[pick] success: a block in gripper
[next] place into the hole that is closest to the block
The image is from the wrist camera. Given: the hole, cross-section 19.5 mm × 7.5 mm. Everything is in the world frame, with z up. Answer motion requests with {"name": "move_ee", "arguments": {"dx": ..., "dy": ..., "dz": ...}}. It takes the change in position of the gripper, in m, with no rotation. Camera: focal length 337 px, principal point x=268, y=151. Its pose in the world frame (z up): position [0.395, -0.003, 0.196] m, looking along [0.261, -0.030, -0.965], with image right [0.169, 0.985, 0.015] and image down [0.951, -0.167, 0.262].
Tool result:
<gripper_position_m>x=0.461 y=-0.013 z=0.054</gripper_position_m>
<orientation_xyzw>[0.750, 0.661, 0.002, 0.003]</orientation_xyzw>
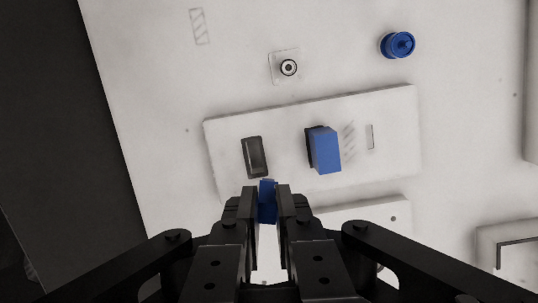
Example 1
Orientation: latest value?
[0.750, 0.661, 0.002, 0.003]

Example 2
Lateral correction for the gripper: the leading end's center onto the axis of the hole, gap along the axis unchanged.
{"name": "move_ee", "arguments": {"dx": -0.016, "dy": -0.004, "dz": 0.000}}

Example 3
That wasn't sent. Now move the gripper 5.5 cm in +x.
{"name": "move_ee", "arguments": {"dx": 0.055, "dy": 0.000, "dz": 0.000}}
